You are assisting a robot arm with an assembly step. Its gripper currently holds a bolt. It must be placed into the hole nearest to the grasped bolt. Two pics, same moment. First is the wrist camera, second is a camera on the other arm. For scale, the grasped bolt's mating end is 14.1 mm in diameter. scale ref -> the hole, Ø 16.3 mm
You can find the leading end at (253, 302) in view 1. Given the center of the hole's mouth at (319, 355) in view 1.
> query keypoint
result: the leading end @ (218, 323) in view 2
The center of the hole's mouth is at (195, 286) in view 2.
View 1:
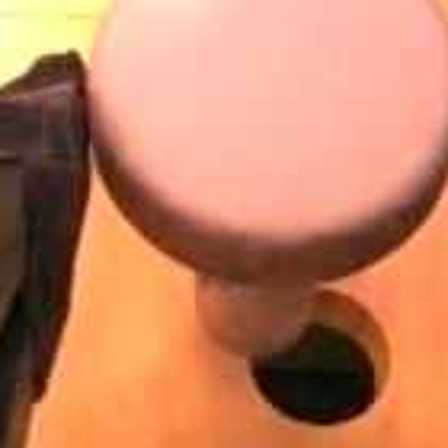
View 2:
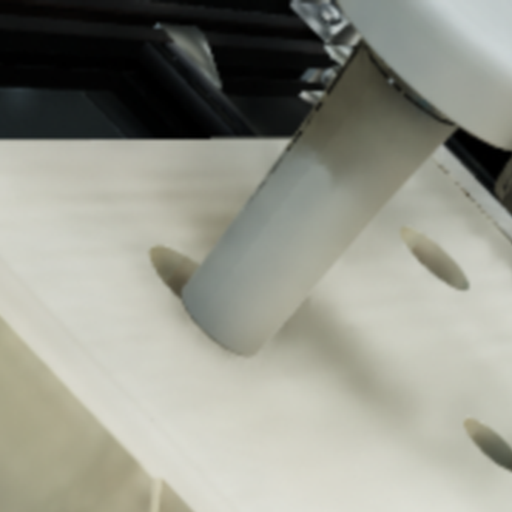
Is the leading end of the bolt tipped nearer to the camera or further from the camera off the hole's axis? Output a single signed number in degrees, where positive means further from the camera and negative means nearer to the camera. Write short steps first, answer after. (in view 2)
If it were straight, the bolt would be seen about 70° from end-on
It's seen about 69° from end-on
Its back end leans 70 - 69 = 1° nearer to the camera, so its leading end points further from the camera
So: 1

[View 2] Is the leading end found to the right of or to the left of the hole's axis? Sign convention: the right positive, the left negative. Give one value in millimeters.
5.7

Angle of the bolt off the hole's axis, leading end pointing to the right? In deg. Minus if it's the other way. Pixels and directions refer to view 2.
0

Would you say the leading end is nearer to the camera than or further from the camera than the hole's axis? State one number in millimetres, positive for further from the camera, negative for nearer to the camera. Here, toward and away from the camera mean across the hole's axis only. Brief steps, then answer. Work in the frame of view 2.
View 2: leading end at (218, 323), hole at (195, 286)
View 1: leading end at (253, 302), hole at (319, 355)
Let g be the gap along the axis, d the offset away from view 2's camera, and s the offset to the right in view 2
s ≈ 5.7 mm
In view 2 it looks -1.8 mm out along the axis: 0.94 g + 0.33 d = -1.8
In view 1 it looks 3.8 mm out along the axis: 0.34 g - 0.8 d - 0.5 s = 3.8
Solving: g = 0.9 mm, d = -7.9 mm
So: -7.9
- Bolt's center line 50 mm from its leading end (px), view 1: (274, 97)
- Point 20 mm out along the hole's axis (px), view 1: (335, 292)
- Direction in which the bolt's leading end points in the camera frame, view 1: [-0.01, 0.55, 0.83]
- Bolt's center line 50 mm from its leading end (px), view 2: (447, 33)
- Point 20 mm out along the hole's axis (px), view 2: (280, 175)
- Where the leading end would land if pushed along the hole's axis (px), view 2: (215, 327)
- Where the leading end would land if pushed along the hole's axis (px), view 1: (252, 305)

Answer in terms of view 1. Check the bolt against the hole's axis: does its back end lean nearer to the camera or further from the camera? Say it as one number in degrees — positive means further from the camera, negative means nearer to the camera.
1

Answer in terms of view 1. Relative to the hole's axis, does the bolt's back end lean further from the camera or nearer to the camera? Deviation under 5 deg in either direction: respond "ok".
ok
